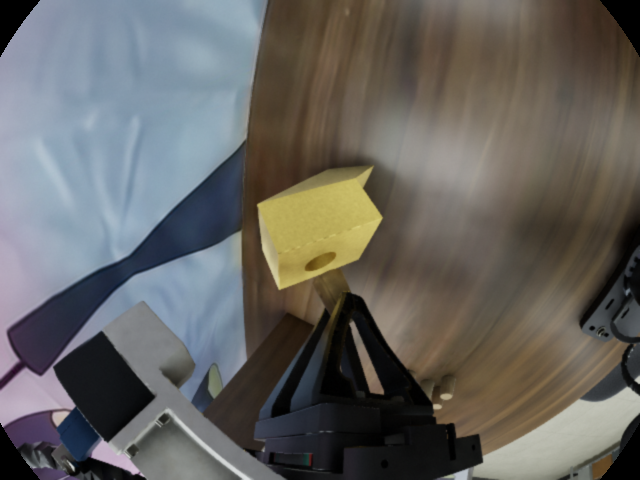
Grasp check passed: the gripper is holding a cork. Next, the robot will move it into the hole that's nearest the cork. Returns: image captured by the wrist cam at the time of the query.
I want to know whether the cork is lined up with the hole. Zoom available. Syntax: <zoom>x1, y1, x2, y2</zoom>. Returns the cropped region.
<zoom>260, 210, 360, 310</zoom>
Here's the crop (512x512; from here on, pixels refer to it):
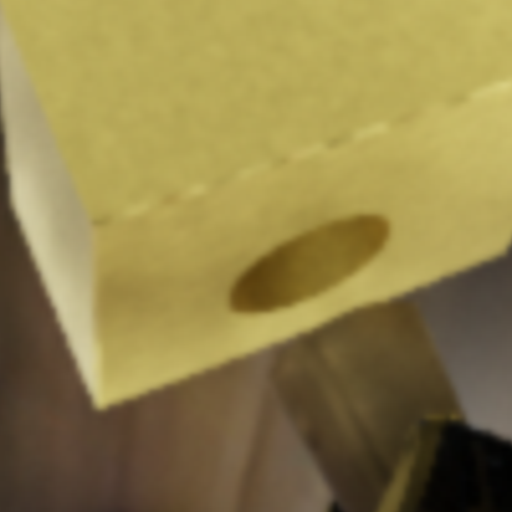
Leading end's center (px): [343, 346]
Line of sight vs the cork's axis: 69.3 deg
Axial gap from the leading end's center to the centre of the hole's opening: 14 mm
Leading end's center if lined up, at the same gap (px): [356, 355]
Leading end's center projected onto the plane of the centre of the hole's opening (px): [296, 254]
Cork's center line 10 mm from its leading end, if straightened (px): [379, 418]

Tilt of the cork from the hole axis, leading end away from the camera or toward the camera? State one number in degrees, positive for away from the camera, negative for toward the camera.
4.6

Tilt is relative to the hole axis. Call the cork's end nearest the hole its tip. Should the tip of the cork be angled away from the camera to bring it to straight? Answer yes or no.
no

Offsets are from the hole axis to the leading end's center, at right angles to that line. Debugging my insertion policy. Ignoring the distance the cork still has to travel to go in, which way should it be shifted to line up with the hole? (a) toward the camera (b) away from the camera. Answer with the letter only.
b

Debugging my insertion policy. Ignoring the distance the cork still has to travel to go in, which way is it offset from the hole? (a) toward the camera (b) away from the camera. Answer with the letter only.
a
